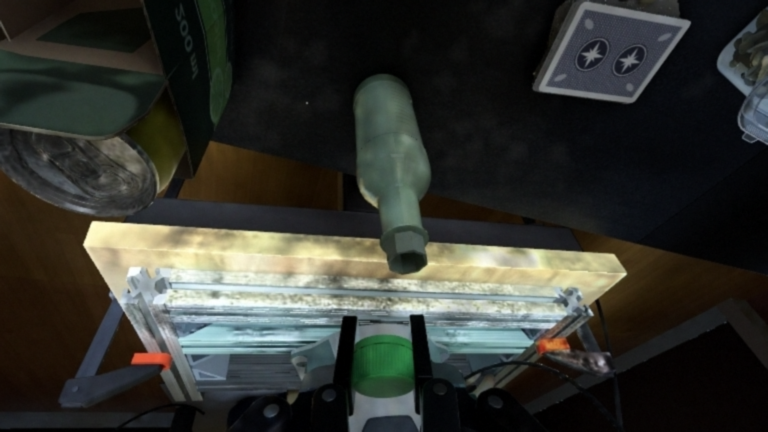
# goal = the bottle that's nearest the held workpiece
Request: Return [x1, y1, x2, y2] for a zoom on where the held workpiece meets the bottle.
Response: [230, 202, 460, 432]
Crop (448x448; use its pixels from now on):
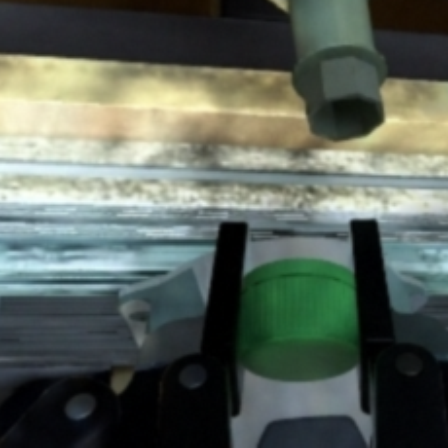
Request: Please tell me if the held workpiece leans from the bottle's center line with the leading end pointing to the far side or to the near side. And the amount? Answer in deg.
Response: far side, 3°
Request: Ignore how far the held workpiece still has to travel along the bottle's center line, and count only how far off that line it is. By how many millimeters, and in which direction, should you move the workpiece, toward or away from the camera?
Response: 2 mm toward the camera
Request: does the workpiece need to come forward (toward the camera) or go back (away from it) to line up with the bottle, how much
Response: forward, 2 mm
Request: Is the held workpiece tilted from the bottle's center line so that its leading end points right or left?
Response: right
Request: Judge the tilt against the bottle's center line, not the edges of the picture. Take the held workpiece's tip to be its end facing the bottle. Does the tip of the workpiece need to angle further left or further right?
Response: Further left
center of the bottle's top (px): (346, 118)
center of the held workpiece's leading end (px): (299, 286)
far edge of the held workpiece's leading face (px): (304, 311)
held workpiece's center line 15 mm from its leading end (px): (301, 357)
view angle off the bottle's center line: 55°
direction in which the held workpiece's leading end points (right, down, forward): [-0.02, -0.70, 0.72]
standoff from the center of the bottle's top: 41 mm
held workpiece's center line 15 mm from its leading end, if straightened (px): (305, 358)
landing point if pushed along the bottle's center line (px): (286, 130)
